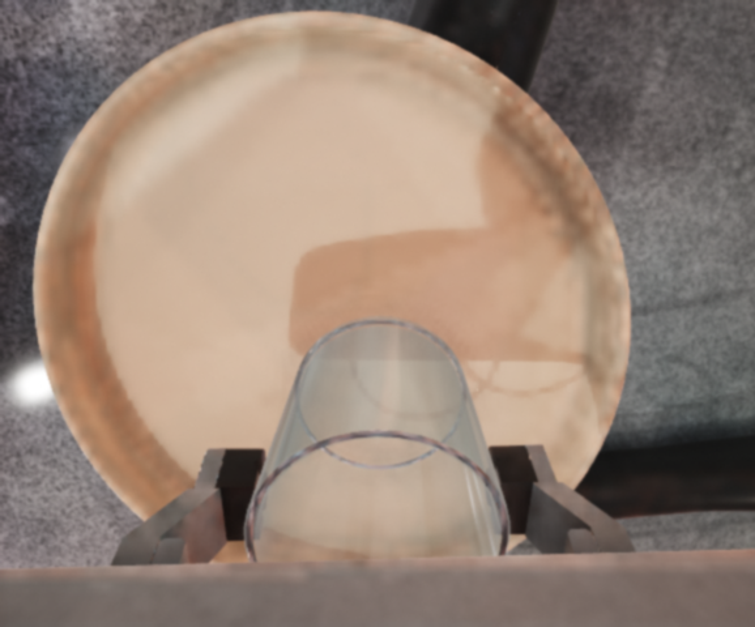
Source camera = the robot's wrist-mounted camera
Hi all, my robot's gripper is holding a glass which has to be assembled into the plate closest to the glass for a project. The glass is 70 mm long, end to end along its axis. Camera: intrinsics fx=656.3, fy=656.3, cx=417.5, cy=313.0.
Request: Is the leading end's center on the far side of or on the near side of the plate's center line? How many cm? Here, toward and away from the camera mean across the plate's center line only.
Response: 1.51 cm to the far side
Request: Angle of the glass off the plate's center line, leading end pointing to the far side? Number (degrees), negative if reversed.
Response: -10
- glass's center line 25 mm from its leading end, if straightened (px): (380, 420)
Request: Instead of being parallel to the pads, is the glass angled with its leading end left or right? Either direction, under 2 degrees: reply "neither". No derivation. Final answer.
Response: neither
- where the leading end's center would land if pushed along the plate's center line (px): (381, 385)
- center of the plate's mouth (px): (339, 337)
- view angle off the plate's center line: 16 degrees
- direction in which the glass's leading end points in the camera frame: [-0.04, -0.40, 0.92]
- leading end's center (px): (380, 390)
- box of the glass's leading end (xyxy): [297, 314, 463, 459]
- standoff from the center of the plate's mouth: 0.51 cm
